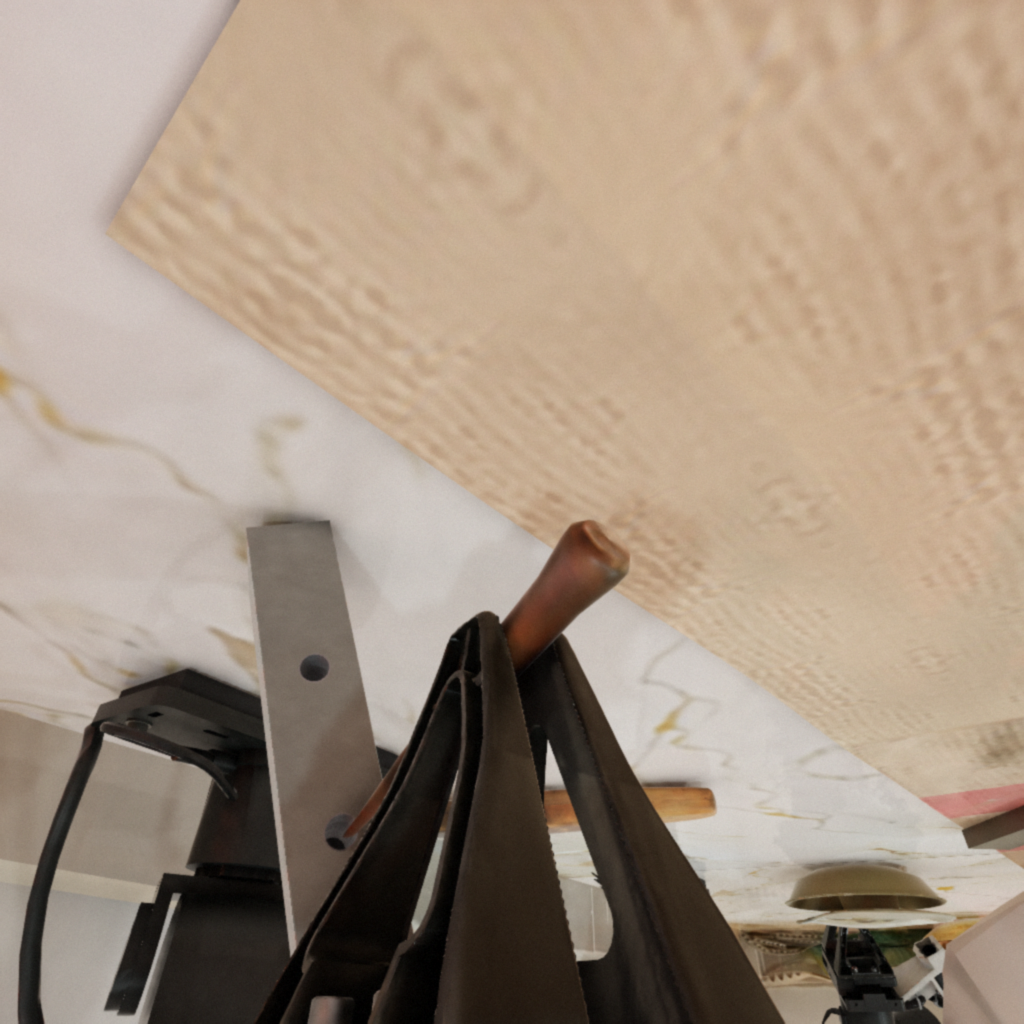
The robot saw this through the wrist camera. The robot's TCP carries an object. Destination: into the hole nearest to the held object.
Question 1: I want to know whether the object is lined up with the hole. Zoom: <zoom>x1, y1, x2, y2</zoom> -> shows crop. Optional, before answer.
<zoom>310, 780, 410, 880</zoom>
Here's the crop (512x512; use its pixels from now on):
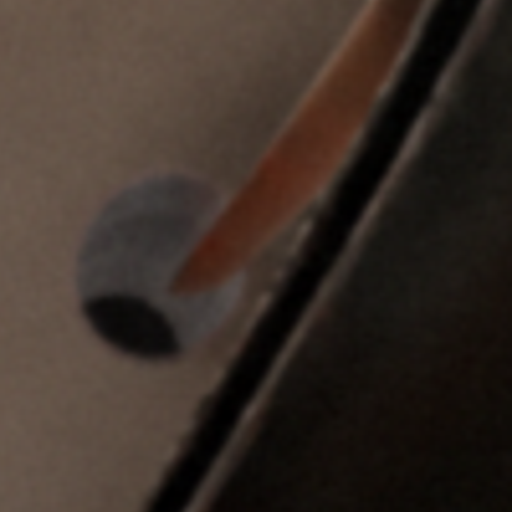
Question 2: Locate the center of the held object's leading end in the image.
(194, 288)
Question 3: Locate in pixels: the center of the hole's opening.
(161, 264)
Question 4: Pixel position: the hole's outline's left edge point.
(77, 259)
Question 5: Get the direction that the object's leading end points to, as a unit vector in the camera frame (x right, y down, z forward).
[-0.56, 0.72, 0.41]
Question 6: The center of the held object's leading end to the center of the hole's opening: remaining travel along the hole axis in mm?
Can't tell exactly from nearly end-on: about 0 to 16 mm. A side view would settle it.
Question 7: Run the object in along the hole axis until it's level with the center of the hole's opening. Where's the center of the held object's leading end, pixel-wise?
(187, 300)
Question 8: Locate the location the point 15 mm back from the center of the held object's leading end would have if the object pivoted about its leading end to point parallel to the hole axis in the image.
(225, 231)
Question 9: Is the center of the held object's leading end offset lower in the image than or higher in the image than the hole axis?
Lower
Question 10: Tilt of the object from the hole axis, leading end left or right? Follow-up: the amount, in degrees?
Left, 17°
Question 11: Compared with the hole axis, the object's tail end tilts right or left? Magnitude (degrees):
Right, 17°
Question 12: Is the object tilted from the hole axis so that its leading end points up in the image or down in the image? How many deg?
Down, 19°
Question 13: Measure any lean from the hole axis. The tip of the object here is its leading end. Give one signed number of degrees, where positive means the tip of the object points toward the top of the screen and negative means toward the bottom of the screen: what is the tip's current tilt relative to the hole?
-19
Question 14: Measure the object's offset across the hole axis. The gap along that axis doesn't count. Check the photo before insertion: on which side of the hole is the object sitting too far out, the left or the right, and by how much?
The right, 1.6 mm
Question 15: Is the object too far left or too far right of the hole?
right
